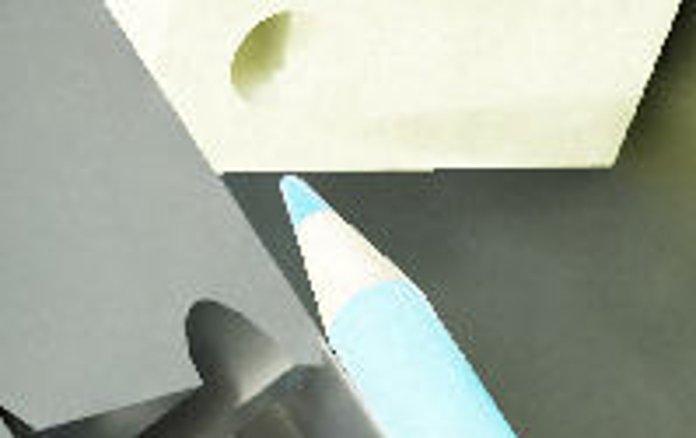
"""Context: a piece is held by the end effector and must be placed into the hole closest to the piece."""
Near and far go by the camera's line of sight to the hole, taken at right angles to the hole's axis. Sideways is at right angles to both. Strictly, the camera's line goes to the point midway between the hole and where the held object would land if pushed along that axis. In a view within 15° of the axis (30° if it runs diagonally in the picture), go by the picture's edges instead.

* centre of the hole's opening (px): (278, 59)
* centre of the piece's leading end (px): (287, 179)
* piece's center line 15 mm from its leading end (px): (379, 323)
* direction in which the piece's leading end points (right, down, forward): [-0.49, -0.74, 0.46]
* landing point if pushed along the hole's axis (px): (244, 133)
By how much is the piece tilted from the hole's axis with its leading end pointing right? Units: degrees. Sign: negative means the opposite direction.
+8
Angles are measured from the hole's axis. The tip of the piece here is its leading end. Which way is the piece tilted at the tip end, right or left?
Right
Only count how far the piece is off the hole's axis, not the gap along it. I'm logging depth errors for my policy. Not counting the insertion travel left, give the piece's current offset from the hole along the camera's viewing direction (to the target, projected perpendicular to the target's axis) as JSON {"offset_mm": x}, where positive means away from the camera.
{"offset_mm": 3}
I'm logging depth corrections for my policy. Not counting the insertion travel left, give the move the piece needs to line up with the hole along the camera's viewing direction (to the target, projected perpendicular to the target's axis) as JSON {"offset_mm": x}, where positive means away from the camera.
{"offset_mm": -3}
